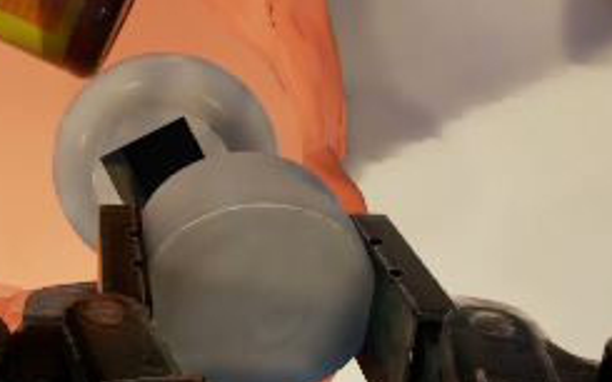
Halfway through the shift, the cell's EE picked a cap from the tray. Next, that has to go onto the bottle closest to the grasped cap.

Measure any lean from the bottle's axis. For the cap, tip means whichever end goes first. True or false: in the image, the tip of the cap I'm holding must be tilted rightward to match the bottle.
True
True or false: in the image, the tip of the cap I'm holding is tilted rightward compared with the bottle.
False
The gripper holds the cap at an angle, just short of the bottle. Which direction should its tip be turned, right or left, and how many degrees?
Right, 4 degrees
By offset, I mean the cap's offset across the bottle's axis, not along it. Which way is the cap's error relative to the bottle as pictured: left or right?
Right
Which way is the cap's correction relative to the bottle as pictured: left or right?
Left
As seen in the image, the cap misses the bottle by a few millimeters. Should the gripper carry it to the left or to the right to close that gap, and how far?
To the left, 14 mm
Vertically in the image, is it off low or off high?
Low
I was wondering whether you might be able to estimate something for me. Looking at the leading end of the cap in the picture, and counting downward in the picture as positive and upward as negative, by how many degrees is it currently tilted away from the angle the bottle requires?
-22°
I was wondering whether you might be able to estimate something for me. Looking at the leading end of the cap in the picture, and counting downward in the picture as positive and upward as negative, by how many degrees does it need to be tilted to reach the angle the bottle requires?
+22°
